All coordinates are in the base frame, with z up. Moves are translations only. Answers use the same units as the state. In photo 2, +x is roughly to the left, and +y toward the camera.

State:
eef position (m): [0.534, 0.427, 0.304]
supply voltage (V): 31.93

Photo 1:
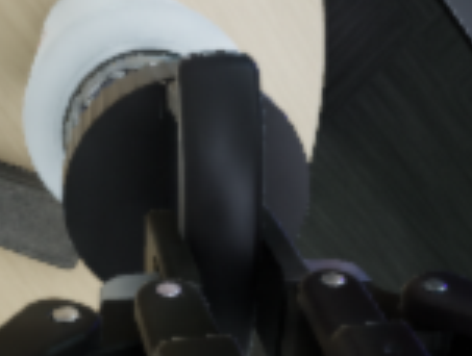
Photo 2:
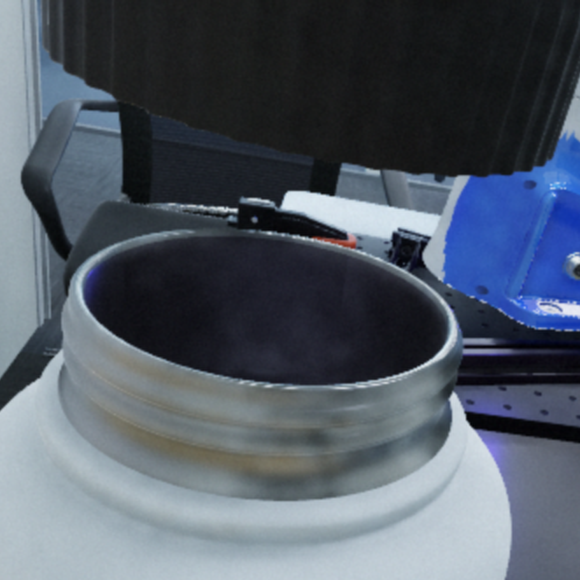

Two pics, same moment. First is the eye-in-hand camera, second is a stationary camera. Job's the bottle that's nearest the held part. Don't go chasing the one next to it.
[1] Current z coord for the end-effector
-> 0.304
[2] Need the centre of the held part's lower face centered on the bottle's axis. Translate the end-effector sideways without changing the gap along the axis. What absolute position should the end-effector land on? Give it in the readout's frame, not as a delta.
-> [0.536, 0.430, 0.304]
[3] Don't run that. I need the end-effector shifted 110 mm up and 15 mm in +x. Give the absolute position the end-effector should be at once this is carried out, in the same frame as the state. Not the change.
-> [0.549, 0.427, 0.414]
